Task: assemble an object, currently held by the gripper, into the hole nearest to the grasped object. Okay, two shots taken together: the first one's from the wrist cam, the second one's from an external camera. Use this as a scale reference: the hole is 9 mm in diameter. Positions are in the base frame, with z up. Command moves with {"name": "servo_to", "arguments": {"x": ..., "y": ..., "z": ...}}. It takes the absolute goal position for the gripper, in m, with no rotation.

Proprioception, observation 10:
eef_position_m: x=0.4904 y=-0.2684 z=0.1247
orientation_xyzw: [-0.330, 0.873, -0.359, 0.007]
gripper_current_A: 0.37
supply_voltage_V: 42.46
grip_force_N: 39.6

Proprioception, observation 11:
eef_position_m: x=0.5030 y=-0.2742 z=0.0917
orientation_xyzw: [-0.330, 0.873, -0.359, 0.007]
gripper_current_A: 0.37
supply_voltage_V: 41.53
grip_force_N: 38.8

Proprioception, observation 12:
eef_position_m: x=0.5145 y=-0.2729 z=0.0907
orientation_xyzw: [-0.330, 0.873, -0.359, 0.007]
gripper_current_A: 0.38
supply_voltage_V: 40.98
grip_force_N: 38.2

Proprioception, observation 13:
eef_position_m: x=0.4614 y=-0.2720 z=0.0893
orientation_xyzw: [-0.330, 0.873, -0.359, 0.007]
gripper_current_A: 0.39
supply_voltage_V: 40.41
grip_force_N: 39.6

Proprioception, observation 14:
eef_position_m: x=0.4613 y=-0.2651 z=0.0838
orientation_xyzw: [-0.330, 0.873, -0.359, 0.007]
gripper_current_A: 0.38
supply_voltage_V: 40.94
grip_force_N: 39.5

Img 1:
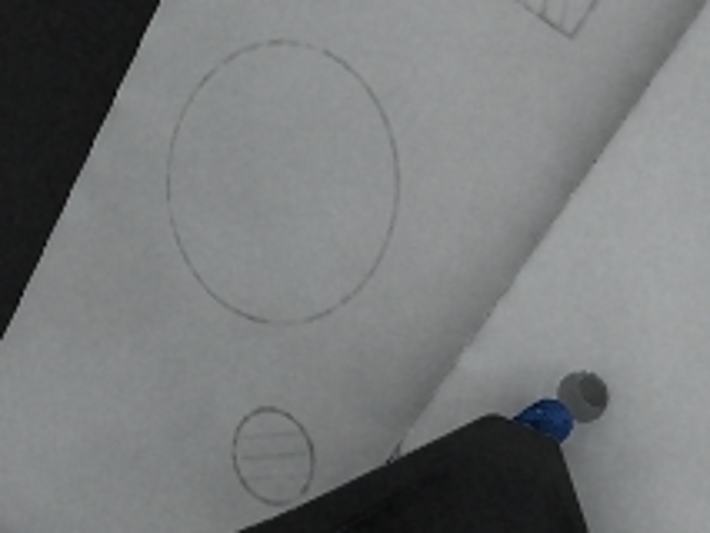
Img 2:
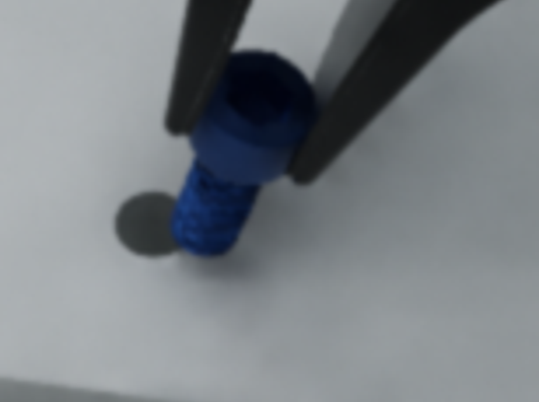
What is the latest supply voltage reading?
40.94 V
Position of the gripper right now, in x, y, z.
x=0.4613 y=-0.2651 z=0.0838
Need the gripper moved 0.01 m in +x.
{"name": "servo_to", "arguments": {"x": 0.4713, "y": -0.2651, "z": 0.0838}}
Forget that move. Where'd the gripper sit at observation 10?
x=0.4904 y=-0.2684 z=0.1247
